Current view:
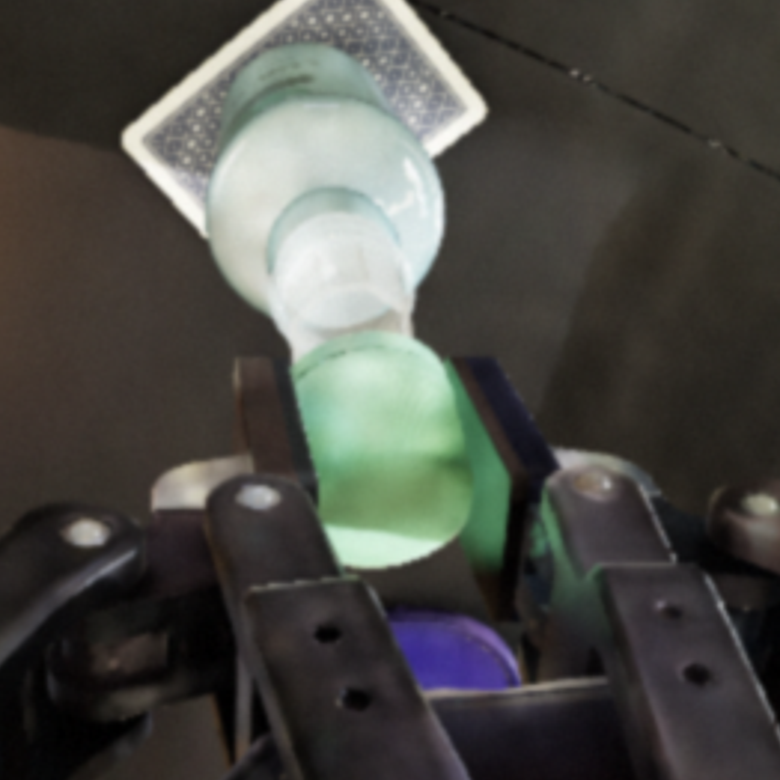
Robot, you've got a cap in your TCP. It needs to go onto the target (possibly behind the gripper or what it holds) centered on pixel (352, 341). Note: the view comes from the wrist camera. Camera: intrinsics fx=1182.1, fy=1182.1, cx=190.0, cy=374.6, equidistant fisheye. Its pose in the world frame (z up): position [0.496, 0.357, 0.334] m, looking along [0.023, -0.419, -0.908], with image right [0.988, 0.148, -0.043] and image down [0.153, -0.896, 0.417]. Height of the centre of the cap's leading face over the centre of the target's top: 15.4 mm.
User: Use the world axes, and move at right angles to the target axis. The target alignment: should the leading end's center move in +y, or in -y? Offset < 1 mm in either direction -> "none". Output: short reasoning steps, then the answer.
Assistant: Move right ≈ 0.0 mm, along [0.92, 0.38, 0.00]
Move away from the camera ≈ -1.9 mm, along [0.38, -0.92, 0.00]
y: 0.0 × 0.38 + -1.9 × -0.92 = 1.7 mm
Answer: +y
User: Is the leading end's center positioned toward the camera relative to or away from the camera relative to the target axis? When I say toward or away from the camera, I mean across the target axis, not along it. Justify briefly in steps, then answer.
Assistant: Leading end at (362, 394), target at (352, 341)
Gap along the axis ≈ 15.4 mm
Pushed straight on, it lands at (354, 352)
Its miss has a component of 11.3 px away from the camera
Scale that way ≈ 5.84 px/mm
Offset = 11.3 / 5.84 = 1.9 mm
Answer: Away
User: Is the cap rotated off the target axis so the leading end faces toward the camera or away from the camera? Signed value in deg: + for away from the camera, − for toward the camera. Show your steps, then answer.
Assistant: Leading end at (362, 394)
20 mm back along its center line: (382, 499)
If it were straight, that would be at (376, 461)
The difference has a component of 42.5 px away from the camera
At about 6.54 px/mm, that's 42.5 / 6.54 = 6.5 mm
Its back end leans asin(6.5 / 20) = 19° that way, so its leading end points toward the camera
Answer: -19
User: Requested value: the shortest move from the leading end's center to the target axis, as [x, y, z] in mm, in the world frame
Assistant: [-0.7, 1.8, 0.0]
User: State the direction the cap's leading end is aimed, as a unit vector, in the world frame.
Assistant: [-0.12, 0.30, -0.95]
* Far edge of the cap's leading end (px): (374, 450)
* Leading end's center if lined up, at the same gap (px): (360, 382)
